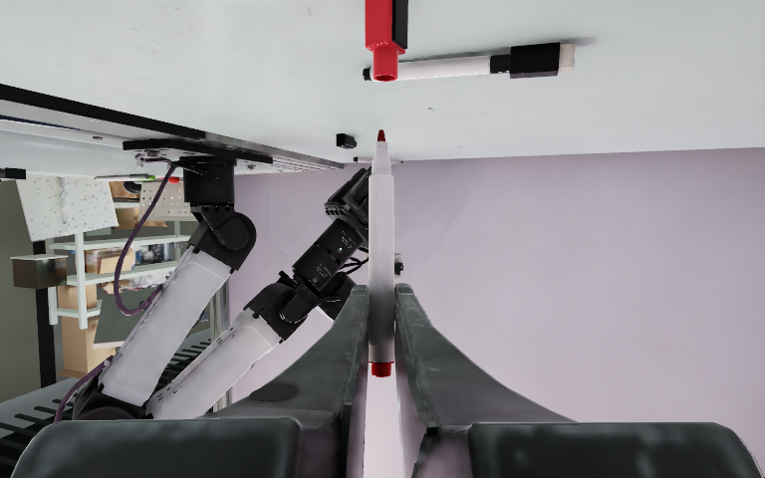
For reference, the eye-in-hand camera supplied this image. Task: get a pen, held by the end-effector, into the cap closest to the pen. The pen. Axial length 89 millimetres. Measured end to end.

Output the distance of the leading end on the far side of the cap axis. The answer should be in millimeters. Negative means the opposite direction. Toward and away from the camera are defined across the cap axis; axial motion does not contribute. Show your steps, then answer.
Leading end at (381, 130), cap at (385, 78)
Gap along the axis ≈ 19.1 mm
Pushed straight in, it lands at (381, 78)
Its miss has a component of 0.0 px further from the camera
Scale that way ≈ 0.82 px/mm
Offset = 0.0 / 0.82 = 0.0 mm
=> 0.0
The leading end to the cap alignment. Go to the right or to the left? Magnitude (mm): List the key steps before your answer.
Leading end at (381, 130), cap at (385, 78)
Gap along the axis ≈ 19.1 mm
Pushed straight in, it lands at (381, 78)
Its miss has a component of 4.0 px to the left
Scale that way ≈ 2.68 px/mm
Offset = 4.0 / 2.68 = 1.5 mm
=> 1.5 mm right
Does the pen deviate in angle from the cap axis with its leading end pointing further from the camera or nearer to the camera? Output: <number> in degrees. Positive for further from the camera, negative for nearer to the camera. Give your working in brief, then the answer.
If it were straight, the pen would be seen about 80° from end-on
It's seen about 67° from end-on
Its back end leans 80 - 67 = 13° nearer to the camera, so its leading end points further from the camera
=> +13
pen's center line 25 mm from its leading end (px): (381, 194)
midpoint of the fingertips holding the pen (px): (381, 276)
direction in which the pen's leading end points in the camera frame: [0.00, -0.99, 0.15]
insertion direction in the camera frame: [0.00, -1.00, -0.07]
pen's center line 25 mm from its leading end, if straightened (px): (381, 196)
